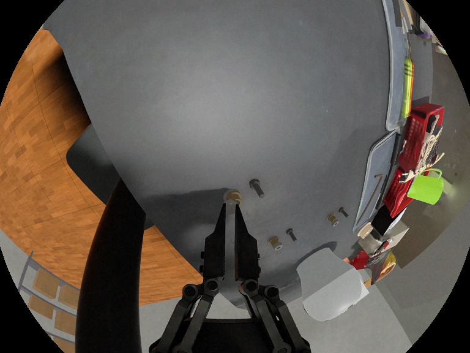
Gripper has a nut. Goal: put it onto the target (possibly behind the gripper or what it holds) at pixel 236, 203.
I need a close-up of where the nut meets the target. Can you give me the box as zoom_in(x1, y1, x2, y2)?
zoom_in(200, 150, 300, 250)
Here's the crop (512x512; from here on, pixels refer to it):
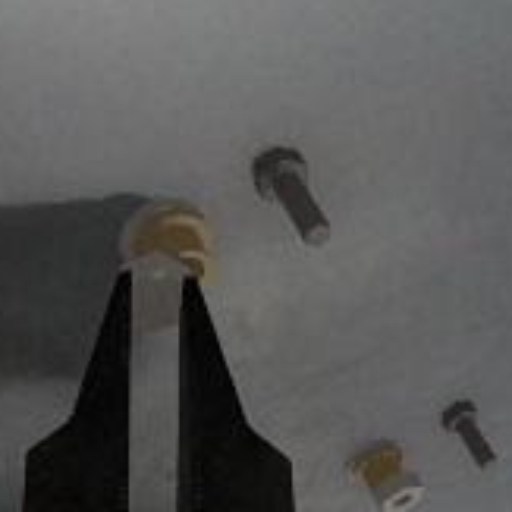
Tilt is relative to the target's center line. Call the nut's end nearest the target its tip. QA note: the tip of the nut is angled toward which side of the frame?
Right
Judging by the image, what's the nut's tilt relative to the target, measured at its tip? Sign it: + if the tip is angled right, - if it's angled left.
11°
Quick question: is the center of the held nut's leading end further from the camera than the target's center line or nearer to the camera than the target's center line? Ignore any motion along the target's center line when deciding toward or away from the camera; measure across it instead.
Nearer
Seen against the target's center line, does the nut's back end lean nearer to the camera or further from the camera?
Nearer
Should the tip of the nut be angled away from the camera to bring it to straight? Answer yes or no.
no
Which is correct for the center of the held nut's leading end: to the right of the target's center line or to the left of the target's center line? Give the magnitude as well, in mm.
5 mm left
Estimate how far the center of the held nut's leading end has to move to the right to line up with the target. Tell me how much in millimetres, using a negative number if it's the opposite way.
+5
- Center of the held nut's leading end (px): [155, 282]
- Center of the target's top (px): [184, 273]
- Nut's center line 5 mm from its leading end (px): [155, 302]
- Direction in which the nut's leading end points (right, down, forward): [-0.04, -0.48, 0.88]
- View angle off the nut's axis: 38°
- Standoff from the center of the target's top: 3 mm
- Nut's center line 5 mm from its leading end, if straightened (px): [162, 303]
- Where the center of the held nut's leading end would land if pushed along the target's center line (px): [150, 271]
